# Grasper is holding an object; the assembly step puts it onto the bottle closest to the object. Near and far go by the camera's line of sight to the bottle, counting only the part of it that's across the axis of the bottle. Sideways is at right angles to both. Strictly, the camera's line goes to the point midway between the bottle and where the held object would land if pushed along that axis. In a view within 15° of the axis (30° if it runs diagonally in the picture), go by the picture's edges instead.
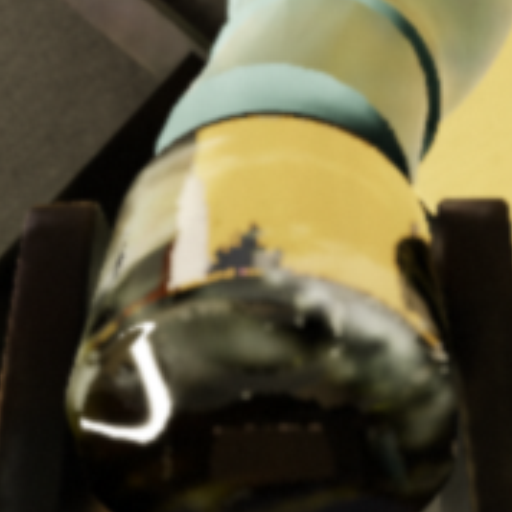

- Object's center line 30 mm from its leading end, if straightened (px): (205, 400)
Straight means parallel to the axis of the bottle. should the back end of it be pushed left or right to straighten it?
left
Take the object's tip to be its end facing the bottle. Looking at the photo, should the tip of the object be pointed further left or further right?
It should be pointed further right.
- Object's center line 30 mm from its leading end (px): (271, 422)
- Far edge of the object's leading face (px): (224, 351)
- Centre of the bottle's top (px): (281, 190)
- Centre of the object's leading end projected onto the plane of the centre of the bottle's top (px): (279, 230)
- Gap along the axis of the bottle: 3.8 mm
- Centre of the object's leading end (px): (273, 244)
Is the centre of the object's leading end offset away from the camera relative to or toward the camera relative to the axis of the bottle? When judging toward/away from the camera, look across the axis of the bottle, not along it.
Away
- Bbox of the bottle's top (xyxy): [154, 64, 411, 301]
